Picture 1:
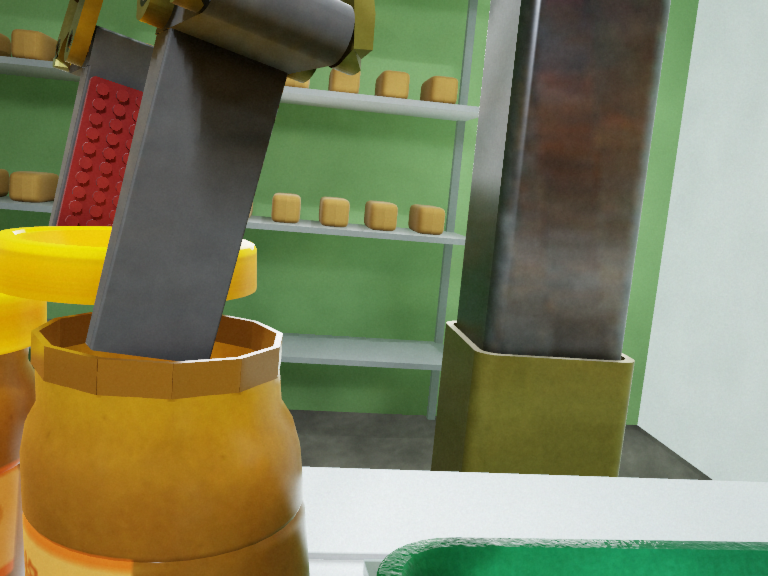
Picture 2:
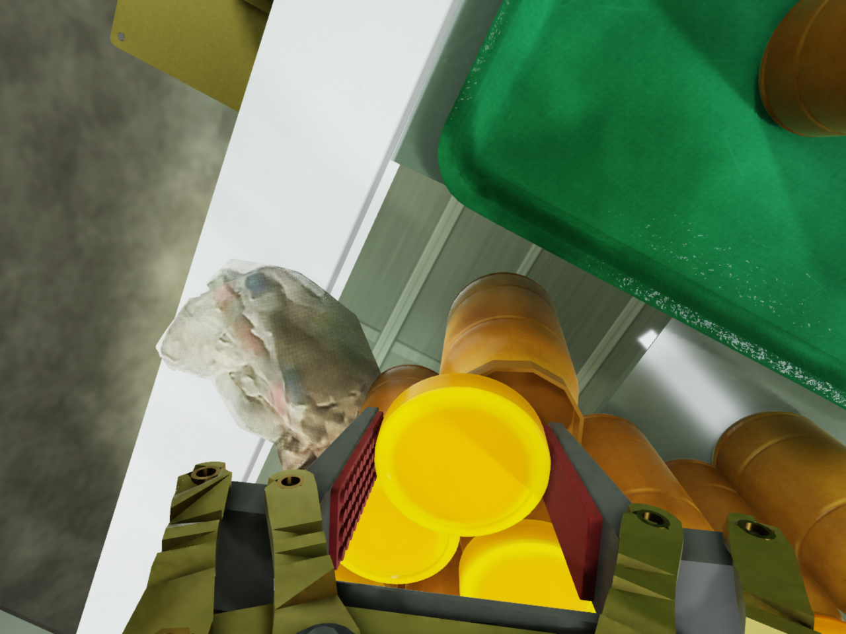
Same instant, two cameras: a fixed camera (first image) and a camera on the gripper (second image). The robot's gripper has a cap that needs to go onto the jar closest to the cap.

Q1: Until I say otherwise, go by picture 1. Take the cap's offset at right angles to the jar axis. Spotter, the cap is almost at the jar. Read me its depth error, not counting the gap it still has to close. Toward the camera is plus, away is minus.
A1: -16 mm
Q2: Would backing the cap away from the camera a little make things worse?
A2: Yes
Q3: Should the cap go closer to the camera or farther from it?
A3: Closer
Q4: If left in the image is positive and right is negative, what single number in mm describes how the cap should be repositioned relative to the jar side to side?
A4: -8 mm
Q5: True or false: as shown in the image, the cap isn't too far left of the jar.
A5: False
